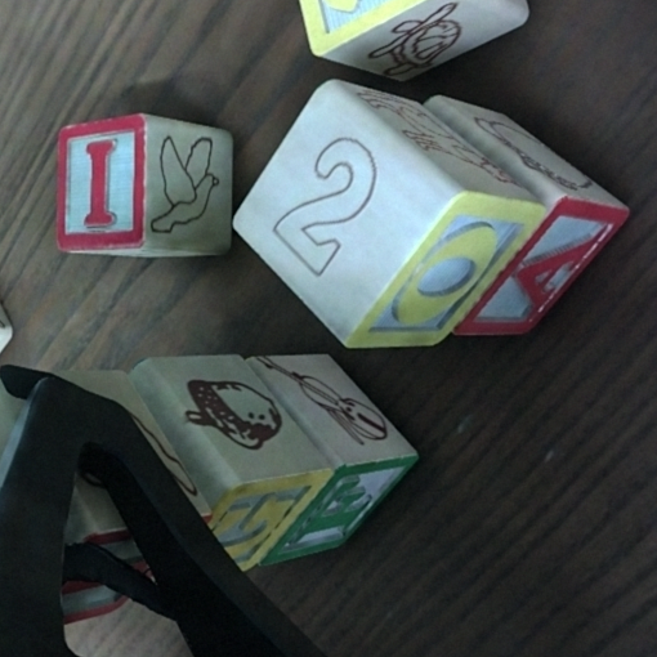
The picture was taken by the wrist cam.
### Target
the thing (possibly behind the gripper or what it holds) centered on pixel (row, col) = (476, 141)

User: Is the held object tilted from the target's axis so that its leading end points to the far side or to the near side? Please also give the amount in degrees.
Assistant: 4 degrees to the far side

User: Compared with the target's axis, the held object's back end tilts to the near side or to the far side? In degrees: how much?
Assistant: 4 degrees to the near side

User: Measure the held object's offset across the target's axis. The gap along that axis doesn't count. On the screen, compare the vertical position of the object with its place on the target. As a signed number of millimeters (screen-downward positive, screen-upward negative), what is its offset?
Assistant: +1.9 mm

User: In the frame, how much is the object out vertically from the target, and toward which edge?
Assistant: 1.9 mm, toward the bottom edge

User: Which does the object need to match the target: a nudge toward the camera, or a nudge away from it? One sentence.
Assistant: It needs a nudge away from the camera.

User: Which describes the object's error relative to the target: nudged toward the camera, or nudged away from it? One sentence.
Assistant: It's nudged toward the camera.

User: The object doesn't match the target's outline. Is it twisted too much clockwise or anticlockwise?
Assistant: clockwise

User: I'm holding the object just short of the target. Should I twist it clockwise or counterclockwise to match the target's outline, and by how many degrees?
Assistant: Counterclockwise, 5 degrees.
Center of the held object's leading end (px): (123, 490)
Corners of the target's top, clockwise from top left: (136, 358), (232, 489), (146, 596), (64, 465)
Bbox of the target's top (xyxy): [64, 358, 232, 596]
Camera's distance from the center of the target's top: 18.7 cm
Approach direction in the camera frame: [0.73, 0.02, 0.69]
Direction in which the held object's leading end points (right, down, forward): [0.68, 0.05, 0.73]
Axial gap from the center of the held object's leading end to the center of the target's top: 6.6 mm
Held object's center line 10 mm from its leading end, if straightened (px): (79, 497)
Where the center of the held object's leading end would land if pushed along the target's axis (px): (149, 486)
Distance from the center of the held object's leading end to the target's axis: 2.6 mm
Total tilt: 4 degrees
